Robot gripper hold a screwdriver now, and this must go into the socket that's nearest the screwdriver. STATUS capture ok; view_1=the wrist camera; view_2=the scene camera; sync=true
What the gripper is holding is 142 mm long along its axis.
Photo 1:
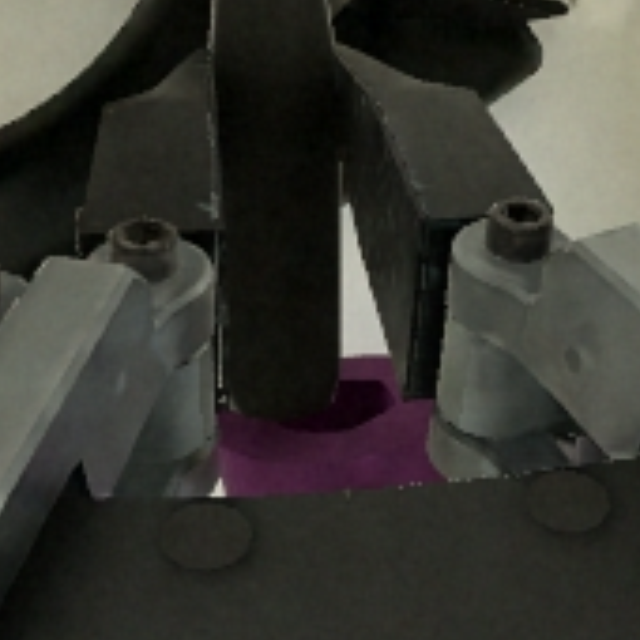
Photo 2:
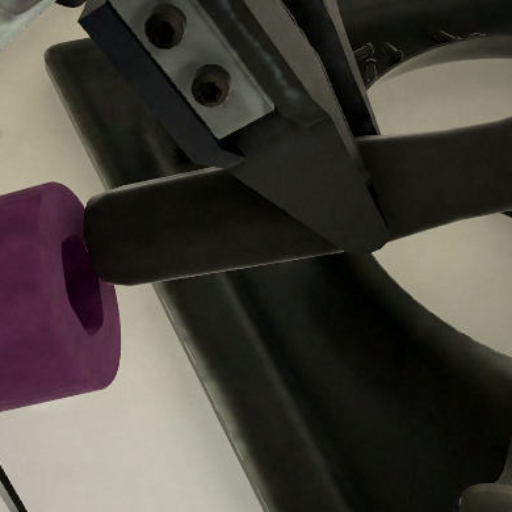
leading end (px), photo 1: [279, 405]
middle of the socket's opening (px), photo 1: [333, 404]
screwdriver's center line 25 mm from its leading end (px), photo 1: [276, 246]
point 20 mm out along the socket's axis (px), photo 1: [314, 283]
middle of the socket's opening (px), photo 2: [83, 284]
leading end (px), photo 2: [96, 241]
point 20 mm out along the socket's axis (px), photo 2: [189, 258]
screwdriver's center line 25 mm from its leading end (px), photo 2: [225, 217]
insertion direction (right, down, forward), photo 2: [-0.95, 0.22, 0.22]
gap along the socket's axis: 3 mm
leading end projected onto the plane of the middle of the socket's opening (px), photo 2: [82, 245]
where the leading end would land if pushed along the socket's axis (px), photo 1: [282, 421]
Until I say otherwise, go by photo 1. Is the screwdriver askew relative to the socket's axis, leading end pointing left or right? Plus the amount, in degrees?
8 degrees left
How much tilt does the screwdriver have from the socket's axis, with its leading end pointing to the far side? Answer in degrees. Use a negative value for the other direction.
1
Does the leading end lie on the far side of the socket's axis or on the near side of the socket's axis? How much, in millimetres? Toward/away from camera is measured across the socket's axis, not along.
3 mm to the near side
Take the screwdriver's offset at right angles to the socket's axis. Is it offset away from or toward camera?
Toward
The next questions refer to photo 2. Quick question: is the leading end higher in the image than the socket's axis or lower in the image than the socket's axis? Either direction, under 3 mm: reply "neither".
higher
